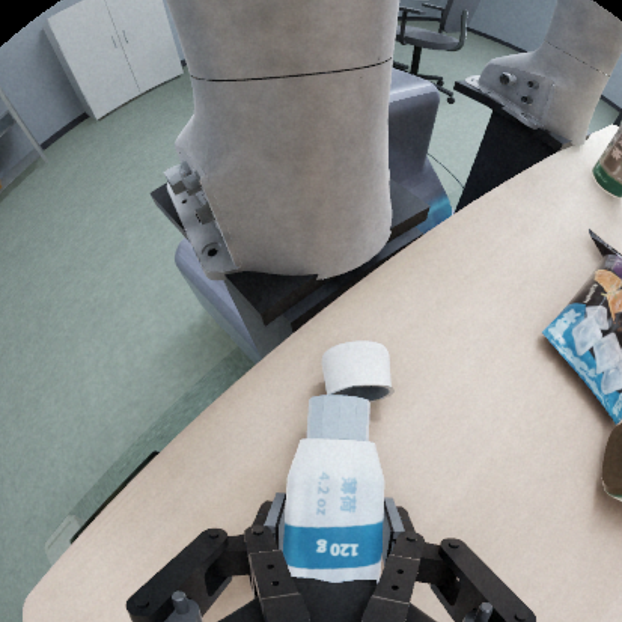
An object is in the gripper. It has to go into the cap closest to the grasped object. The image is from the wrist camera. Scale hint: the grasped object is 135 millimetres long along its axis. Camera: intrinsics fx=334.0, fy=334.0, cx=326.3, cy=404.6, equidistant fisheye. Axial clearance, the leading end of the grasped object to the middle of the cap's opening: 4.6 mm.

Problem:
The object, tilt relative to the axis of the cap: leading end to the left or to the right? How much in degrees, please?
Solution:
8° right
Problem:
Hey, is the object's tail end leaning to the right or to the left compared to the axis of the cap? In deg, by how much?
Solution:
8° left
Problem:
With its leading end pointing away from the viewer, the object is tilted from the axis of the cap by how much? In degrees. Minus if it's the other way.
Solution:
-4
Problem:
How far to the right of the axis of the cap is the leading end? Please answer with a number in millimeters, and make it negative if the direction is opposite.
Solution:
-11.4
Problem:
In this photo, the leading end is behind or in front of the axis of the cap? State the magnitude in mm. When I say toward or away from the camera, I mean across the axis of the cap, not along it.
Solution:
Can't tell exactly from this view: probably between 21.0 mm in front and 8.0 mm in front. I'd look again from closer, or from another side.
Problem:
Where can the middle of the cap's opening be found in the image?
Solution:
[359, 395]
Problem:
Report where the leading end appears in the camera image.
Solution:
[339, 400]
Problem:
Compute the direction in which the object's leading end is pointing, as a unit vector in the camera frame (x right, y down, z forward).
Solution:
[0.05, -0.98, 0.17]
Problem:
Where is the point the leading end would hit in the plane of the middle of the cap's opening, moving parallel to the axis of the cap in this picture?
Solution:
[338, 392]
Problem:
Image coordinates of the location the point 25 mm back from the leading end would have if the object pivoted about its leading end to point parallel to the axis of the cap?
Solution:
[344, 447]
